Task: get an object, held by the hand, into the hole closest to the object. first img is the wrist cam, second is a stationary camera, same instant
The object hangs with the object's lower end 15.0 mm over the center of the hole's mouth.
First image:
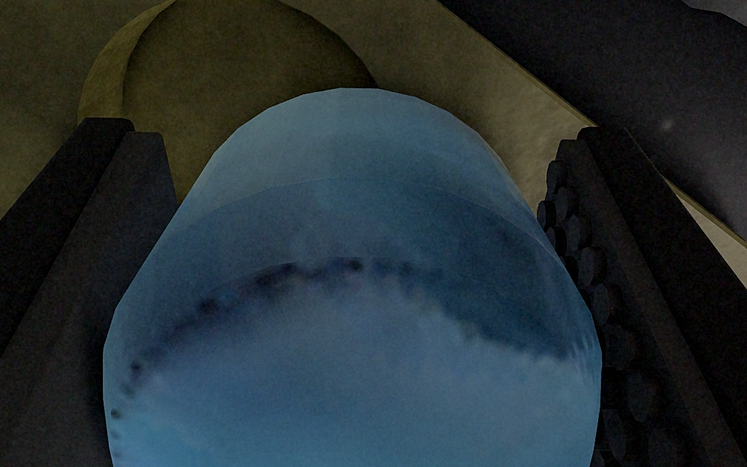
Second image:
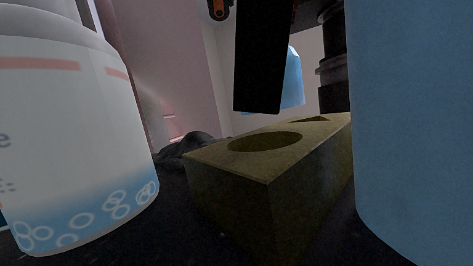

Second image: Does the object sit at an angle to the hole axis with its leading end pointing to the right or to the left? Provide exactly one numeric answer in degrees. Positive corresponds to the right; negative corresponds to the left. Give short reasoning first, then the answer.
Leading end at (271, 109)
10 mm back along its center line: (268, 93)
If it were straight, that would be at (269, 93)
The difference has a component of 0.1 px to the left
At about 1.69 px/mm, that's 0.1 / 1.69 = 0.1 mm
Its tail end leans asin(0.1 / 10) = 1° that way, so its leading end points to the right
So: +1
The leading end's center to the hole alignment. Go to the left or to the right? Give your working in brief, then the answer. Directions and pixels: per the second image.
Leading end at (271, 109), hole at (262, 139)
Gap along the axis ≈ 15.0 mm
Pushed straight in, it lands at (274, 132)
Its miss has a component of 12.9 px to the right
Scale that way ≈ 1.72 px/mm
Offset = 12.9 / 1.72 = 7.5 mm
So: left
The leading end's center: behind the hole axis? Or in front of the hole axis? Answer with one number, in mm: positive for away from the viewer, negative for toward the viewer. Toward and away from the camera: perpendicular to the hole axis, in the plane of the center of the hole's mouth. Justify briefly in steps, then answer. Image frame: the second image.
The second image: leading end at (271, 109), hole at (262, 139)
The first image: leading end at (356, 258), hole at (238, 159)
Let g be the gap along the axis, d the offset away from the second image's camera, and s the offset to the right in the second image
s ≈ 7.5 mm
In the second image it looks 17.9 mm out along the axis: 0.97 g + 0.23 d - 0.01 s = 17.9
In the first image it looks 16.5 mm across the axis (right is positive): 0.84 d + 0.54 s = 16.5
Solving: g = 15.0 mm, d = 14.8 mm
So: +14.8
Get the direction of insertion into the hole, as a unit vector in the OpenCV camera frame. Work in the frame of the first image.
[-0.03, -0.44, 0.90]
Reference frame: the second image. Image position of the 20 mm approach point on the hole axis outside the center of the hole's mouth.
(256, 103)
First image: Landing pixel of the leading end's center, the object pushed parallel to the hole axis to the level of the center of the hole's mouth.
(356, 205)
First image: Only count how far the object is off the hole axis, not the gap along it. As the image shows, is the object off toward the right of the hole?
Yes
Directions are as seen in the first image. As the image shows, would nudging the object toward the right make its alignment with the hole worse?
Yes
